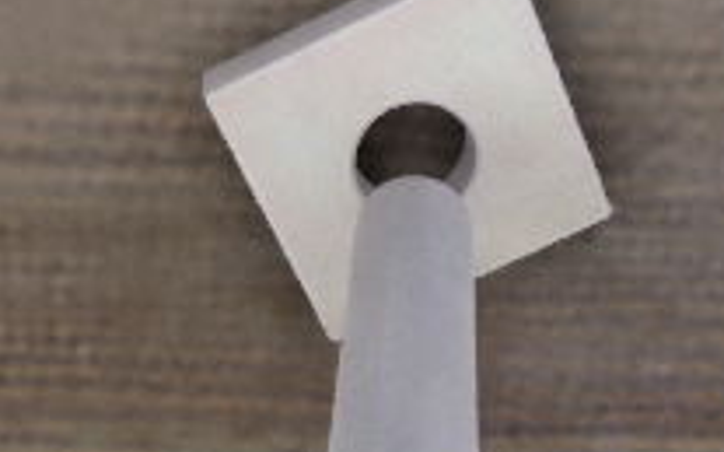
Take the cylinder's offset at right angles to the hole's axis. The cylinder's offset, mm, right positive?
-3 mm
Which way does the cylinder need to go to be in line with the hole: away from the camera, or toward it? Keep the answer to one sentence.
It needs to go away from the camera.
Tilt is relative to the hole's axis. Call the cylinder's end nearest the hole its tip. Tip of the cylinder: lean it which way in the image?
Left
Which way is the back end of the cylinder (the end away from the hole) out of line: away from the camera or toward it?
Toward it
